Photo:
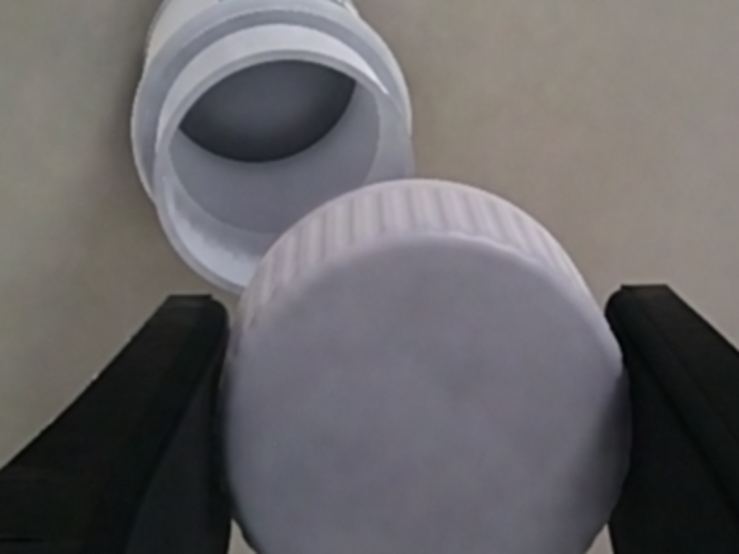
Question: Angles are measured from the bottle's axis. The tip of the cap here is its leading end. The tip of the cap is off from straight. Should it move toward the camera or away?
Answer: toward
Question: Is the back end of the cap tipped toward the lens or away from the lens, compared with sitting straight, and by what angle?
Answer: Toward the lens, 6.0°
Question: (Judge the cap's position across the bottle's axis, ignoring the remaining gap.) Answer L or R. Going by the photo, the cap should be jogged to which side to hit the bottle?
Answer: L
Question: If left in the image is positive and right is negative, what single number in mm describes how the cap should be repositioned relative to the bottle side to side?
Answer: +6.9 mm
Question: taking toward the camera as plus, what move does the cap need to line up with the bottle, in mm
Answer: +12.2 mm
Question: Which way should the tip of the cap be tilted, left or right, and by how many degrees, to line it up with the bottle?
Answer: Left, 5.2 degrees
